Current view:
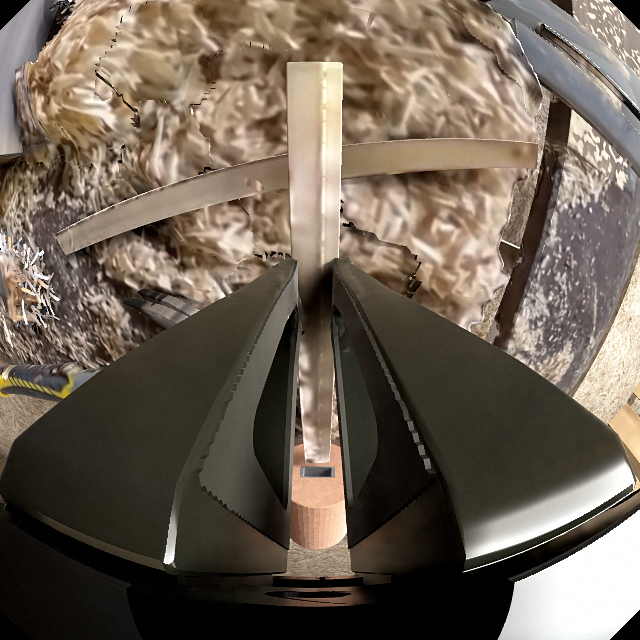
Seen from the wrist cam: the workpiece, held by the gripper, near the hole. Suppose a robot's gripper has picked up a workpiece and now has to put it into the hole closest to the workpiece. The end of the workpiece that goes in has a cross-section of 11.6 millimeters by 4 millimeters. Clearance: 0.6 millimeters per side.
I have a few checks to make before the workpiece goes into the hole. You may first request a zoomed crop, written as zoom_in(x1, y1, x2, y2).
zoom_in(270, 400, 370, 500)
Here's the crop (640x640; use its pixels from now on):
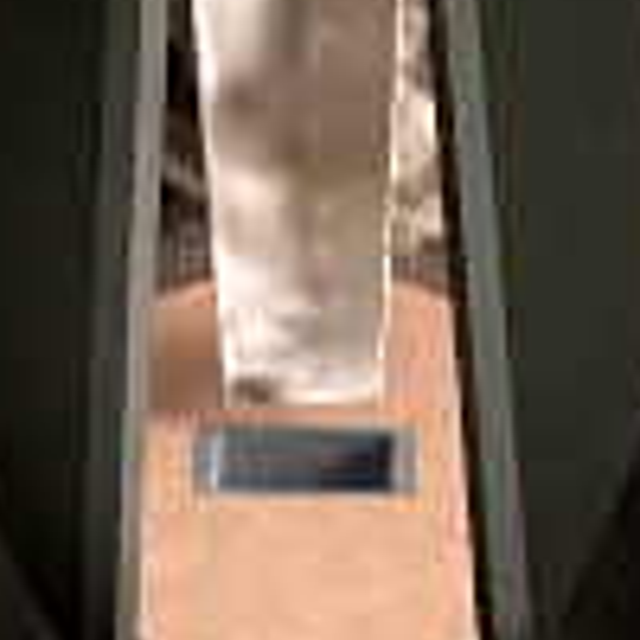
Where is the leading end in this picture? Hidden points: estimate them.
(302, 385)
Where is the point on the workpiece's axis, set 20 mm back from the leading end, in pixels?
(298, 194)
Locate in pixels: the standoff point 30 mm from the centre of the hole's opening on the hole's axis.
(309, 182)
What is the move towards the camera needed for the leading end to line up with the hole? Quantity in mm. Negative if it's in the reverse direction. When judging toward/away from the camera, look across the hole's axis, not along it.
2
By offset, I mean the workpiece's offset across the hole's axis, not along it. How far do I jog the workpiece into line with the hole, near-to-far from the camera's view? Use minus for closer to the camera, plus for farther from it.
-2 mm
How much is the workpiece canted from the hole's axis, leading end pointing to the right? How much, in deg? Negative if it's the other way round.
1.1
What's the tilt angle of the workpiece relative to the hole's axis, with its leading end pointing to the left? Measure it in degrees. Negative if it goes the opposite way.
-1.1
